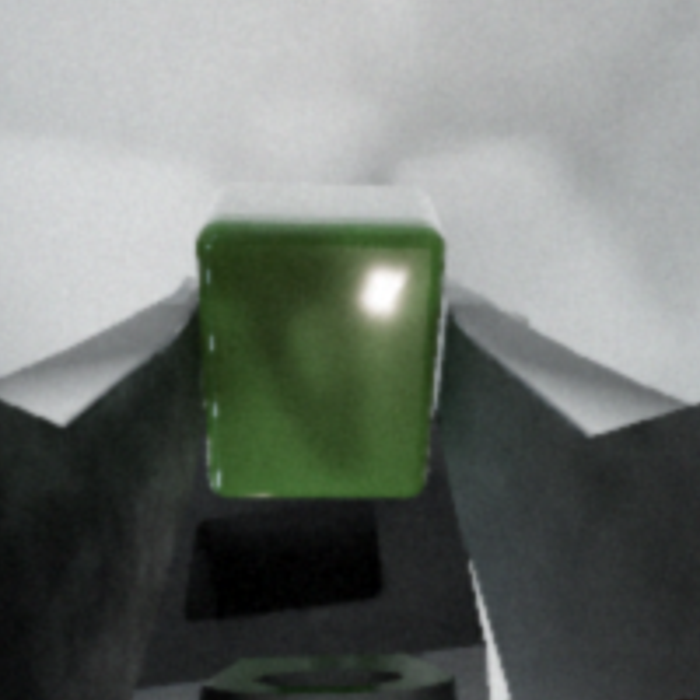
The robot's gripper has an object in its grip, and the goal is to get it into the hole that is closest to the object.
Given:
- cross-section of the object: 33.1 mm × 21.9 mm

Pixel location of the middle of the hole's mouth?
(284,556)

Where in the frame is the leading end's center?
(319,462)

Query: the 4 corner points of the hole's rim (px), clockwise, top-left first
(197,519), (374,496), (383,597), (181,623)

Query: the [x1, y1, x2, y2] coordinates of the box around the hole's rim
[181, 496, 383, 623]

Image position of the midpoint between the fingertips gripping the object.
(320,334)

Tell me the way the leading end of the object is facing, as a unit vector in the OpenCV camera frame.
[-0.04, 0.90, 0.43]

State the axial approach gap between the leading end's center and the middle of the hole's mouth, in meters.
0.0216 m

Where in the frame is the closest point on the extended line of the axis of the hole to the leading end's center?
(260,469)

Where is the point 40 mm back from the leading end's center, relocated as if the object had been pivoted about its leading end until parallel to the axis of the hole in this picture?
(274,249)

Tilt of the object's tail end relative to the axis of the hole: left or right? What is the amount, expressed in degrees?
right, 11°

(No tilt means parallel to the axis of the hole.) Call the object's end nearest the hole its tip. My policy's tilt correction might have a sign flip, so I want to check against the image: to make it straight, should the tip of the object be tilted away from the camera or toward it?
The tip should be tilted away from the camera.

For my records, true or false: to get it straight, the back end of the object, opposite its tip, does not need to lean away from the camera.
True

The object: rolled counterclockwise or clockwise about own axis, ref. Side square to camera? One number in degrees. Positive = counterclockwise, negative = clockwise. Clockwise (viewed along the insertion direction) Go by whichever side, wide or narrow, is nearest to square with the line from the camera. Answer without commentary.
0

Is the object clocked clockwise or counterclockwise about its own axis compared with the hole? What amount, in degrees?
clockwise, 1°

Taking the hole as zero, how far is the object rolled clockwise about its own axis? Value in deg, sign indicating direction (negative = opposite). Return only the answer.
1
